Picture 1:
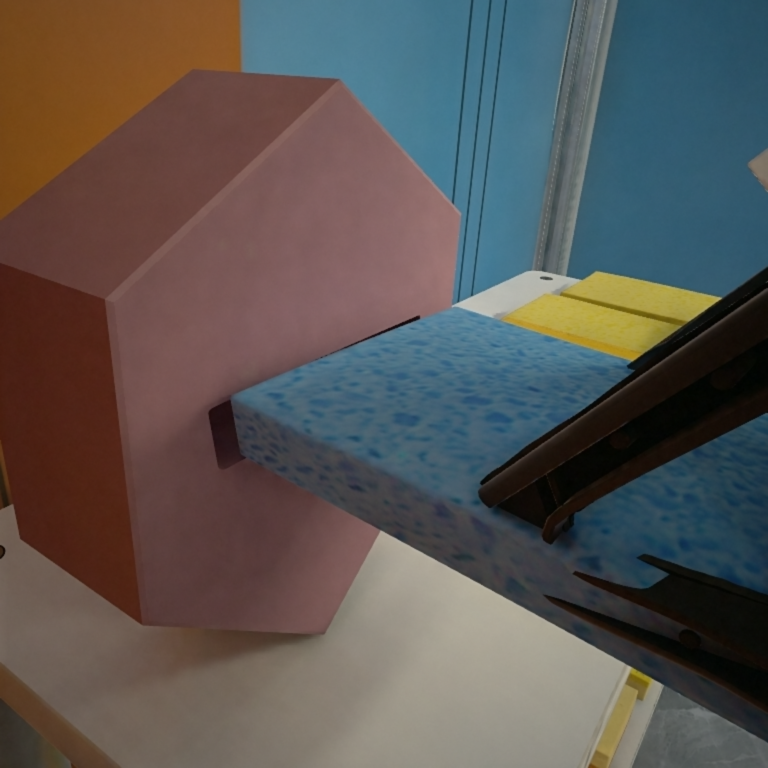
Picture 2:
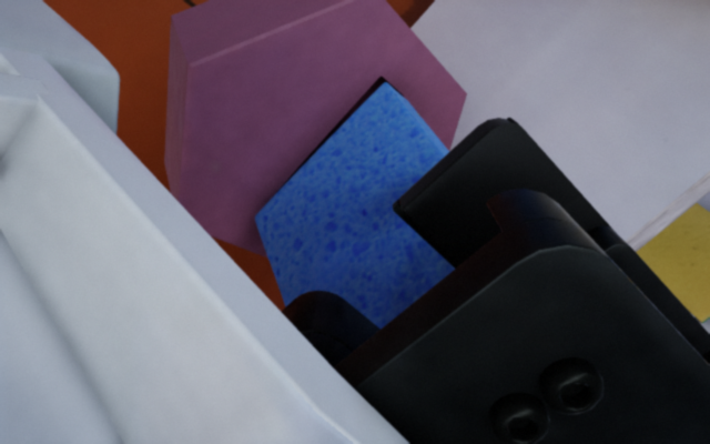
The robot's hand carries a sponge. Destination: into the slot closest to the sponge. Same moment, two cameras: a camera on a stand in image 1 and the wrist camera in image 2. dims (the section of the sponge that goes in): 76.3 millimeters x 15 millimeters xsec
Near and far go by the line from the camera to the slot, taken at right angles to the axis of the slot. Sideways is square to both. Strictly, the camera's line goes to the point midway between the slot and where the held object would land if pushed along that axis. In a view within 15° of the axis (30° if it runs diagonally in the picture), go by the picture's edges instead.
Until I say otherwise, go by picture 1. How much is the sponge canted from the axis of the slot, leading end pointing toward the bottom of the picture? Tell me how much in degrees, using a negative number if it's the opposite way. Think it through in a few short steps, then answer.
Leading end at (357, 368)
50 mm back along its center line: (556, 448)
If it were straight, that would be at (564, 437)
The difference has a component of 12.7 px toward the bottom of the picture
At about 5.21 px/mm, that's 12.7 / 5.21 = 2.4 mm
Its rear end leans asin(2.4 / 50) = 3° that way, so its leading end points toward the top of the picture
Final answer: -3
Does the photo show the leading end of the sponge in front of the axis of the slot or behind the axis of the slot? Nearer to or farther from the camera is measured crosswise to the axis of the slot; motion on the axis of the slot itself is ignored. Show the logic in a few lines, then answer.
Picture 1: leading end at (357, 368), slot at (333, 382)
Picture 2: leading end at (325, 159), slot at (328, 156)
Let g be the gap along the axis, d the offset away from picture 1's camera, and s the offset downward in picture 1
s ≈ -4.7 mm
In picture 1 it looks 4.2 mm out along the axis: 0.83 g + 0.56 d + 0.01 s = 4.2
In picture 2 it looks -1.4 mm across the axis (right is positive): 0.99 d - 0.16 s = -1.4
Solving: g = 6.6 mm, d = -2.2 mm
Final answer: in front
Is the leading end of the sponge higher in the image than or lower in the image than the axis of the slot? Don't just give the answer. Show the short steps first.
Leading end at (357, 368), slot at (333, 382)
Gap along the axis ≈ 6.6 mm
Pushed straight in, it lands at (334, 361)
Its miss has a component of 19.9 px toward the top of the picture
Scale that way ≈ 4.23 px/mm
Offset = 19.9 / 4.23 = 4.7 mm
Final answer: higher
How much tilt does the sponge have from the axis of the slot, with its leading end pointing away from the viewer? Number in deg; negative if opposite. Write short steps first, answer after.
If it were straight, the sponge would be seen about 57° from end-on
It's seen about 55° from end-on
Its rear end leans 57 - 55 = 2° toward the viewer, so its leading end points away from the viewer
Final answer: 2
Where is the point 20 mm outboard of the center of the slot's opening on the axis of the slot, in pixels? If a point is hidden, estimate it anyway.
(403, 406)
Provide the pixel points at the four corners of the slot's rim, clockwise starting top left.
(210, 405), (421, 313), (416, 365), (214, 475)
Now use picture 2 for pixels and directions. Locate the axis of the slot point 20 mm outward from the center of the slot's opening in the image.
(346, 185)
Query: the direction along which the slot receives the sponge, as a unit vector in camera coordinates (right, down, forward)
[-0.38, -0.64, 0.66]
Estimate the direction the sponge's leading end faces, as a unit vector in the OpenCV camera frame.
[-0.36, -0.69, 0.63]
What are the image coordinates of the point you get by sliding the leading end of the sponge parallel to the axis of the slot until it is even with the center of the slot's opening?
(320, 150)
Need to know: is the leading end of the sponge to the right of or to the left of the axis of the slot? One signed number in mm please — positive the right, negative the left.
-1.4
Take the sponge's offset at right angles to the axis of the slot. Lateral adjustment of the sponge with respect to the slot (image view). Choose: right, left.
Right
